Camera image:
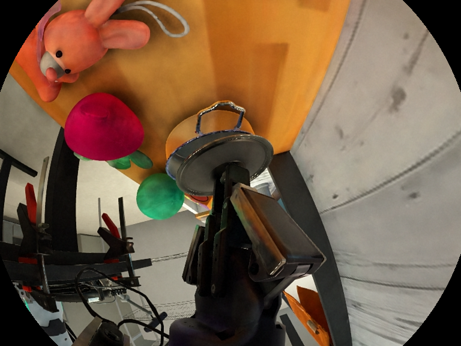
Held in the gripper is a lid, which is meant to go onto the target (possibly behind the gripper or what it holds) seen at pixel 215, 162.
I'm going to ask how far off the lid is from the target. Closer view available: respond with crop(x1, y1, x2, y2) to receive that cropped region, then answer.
crop(100, 30, 320, 250)
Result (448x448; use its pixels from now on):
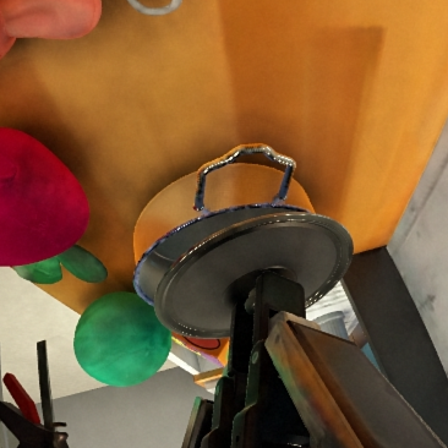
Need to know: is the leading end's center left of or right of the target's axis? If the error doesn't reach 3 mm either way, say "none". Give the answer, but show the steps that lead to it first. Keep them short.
Leading end at [257, 285], target at [234, 270]
Gap along the axis ≈ 11.5 mm
Pushed straight on, it lands at [250, 264]
Its miss has a component of 17.4 px right
Scale that way ≈ 2.04 px/mm
Offset = 17.4 / 2.04 = 8.5 mm
=> Right
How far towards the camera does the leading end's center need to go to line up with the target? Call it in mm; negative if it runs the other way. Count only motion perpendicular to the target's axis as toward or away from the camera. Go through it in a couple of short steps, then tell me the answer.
Leading end at [257, 285], target at [234, 270]
Gap along the axis ≈ 11.5 mm
Pushed straight on, it lands at [250, 264]
Its miss has a component of 1.3 px closer to the camera
Scale that way ≈ 0.92 px/mm
Offset = 1.3 / 0.92 = 1.4 mm
=> -1.4
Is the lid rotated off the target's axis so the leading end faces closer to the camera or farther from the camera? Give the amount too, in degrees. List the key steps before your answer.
If it were straight, the lid would be seen about 67° from end-on
It's seen about 61° from end-on
Its back end leans 67 - 61 = 6° closer to the camera, so its leading end points farther from the camera
=> Farther, 6°
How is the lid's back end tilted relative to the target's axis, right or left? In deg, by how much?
Right, 3°
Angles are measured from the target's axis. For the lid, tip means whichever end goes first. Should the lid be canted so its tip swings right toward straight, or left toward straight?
Right
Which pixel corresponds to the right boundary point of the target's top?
[329, 242]
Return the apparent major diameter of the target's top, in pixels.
202 px
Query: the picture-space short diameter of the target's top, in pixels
96 px
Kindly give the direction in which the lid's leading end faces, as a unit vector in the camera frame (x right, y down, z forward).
[-0.33, -0.82, 0.46]
